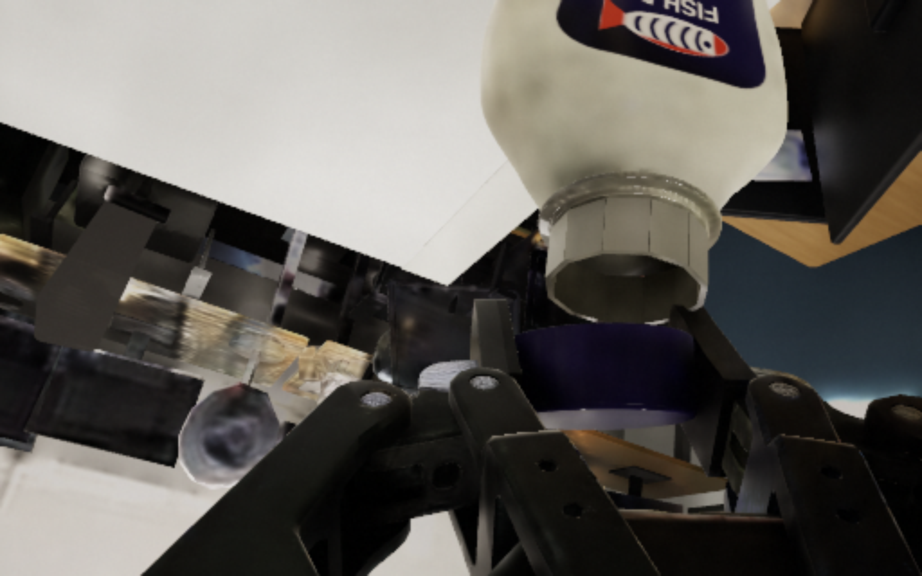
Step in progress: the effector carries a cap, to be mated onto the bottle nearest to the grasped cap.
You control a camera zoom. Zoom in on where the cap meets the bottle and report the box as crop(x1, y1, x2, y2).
crop(470, 120, 800, 450)
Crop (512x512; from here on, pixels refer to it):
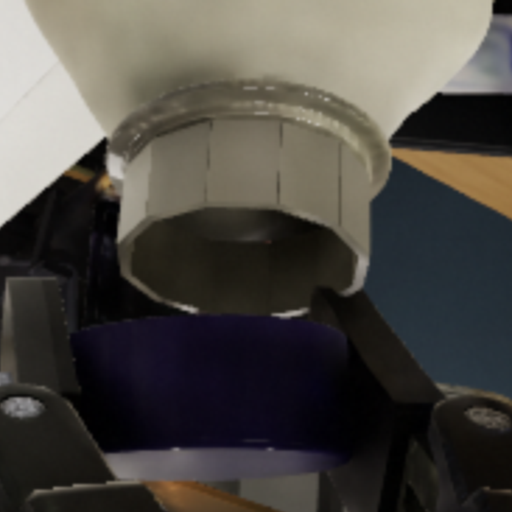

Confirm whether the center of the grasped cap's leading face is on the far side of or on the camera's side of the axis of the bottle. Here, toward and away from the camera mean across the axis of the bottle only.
far side

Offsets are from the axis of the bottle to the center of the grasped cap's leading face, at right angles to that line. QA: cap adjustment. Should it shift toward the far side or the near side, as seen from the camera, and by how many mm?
Near side, 3 mm

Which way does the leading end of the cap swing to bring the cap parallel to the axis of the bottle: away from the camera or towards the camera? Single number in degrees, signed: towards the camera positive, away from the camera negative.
-12

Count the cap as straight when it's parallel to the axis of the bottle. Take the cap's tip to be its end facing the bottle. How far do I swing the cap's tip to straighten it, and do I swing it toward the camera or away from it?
12°, away from the camera

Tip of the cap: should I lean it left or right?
Right.
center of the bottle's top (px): (240, 266)
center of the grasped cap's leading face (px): (194, 345)
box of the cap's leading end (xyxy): [49, 309, 346, 372]
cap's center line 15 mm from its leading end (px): (198, 452)
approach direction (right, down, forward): [0.15, -0.88, 0.46]
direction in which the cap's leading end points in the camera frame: [0.02, -0.96, 0.29]
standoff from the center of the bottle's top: 11 mm
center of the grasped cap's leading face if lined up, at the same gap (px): (236, 339)
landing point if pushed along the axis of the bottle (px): (199, 272)
